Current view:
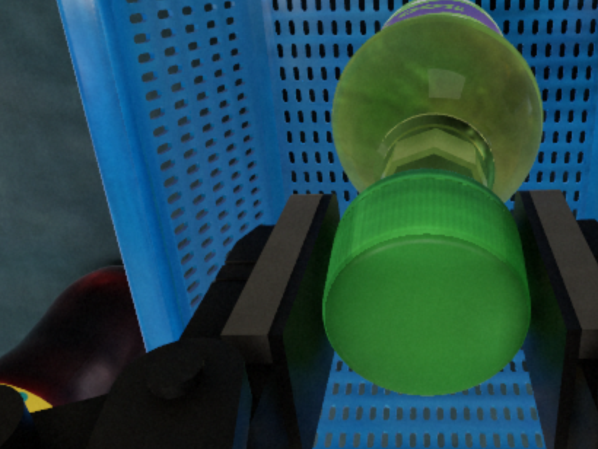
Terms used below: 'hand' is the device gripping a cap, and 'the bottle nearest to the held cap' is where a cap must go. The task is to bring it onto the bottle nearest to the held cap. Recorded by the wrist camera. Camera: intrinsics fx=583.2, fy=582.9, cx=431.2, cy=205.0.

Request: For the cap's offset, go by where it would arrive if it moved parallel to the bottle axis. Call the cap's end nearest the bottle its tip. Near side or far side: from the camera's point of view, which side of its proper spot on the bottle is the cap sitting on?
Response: Near side
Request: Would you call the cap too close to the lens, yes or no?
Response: Yes
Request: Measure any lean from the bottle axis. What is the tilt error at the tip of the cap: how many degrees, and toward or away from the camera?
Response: 4° toward the camera
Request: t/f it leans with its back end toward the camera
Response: false
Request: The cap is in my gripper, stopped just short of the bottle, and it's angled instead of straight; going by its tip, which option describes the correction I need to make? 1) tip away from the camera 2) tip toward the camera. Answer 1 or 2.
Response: 1
